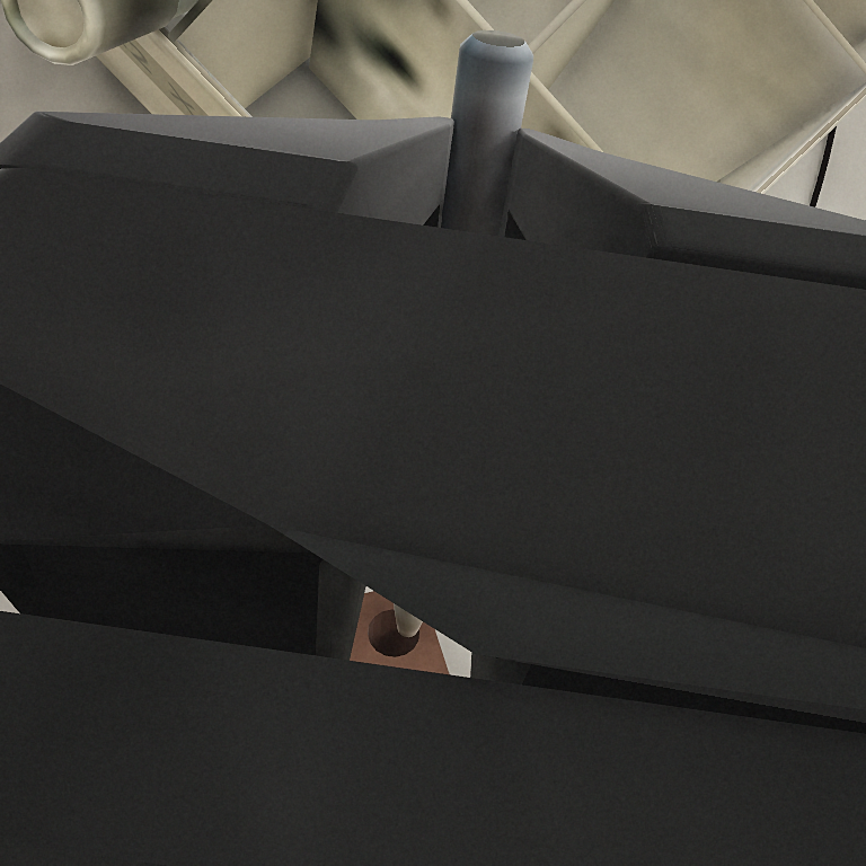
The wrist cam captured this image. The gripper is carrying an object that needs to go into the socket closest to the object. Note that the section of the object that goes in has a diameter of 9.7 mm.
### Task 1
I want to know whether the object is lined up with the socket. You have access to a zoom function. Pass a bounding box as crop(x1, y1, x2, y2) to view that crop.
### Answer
crop(330, 560, 470, 700)
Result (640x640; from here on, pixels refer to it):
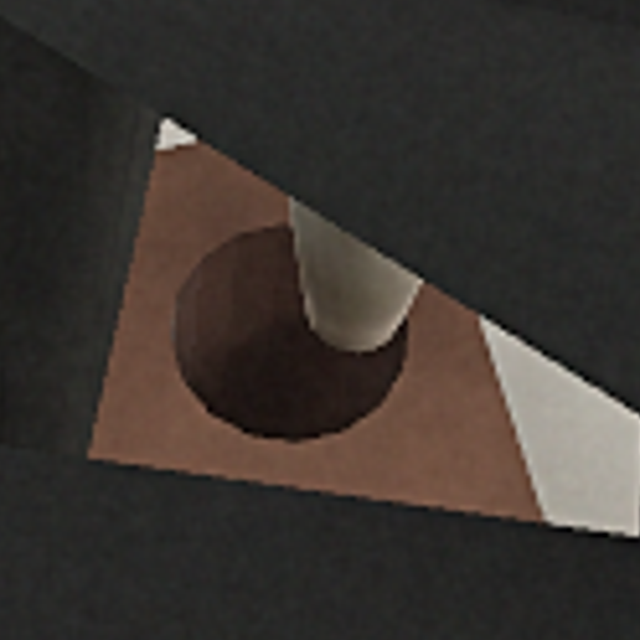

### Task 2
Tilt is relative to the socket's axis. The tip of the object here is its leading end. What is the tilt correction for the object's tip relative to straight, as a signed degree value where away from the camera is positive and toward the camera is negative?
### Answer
+5°

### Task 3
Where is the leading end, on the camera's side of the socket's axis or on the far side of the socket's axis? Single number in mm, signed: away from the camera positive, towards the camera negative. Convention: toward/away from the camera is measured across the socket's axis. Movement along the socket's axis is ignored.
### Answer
0.0

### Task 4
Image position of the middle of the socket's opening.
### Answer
(290, 330)

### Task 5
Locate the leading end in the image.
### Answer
(353, 310)

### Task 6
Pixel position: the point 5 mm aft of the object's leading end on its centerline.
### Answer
(362, 257)

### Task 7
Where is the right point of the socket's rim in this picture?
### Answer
(408, 347)

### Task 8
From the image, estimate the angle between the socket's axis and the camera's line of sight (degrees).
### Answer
28°

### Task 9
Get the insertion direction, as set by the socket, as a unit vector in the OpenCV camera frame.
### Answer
[-0.10, 0.67, 0.73]

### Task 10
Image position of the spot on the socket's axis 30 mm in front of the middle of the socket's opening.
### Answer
(327, 30)

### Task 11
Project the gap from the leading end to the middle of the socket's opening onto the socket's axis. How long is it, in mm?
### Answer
3.2 mm

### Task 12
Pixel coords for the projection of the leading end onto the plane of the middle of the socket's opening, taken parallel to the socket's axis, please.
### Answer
(349, 339)
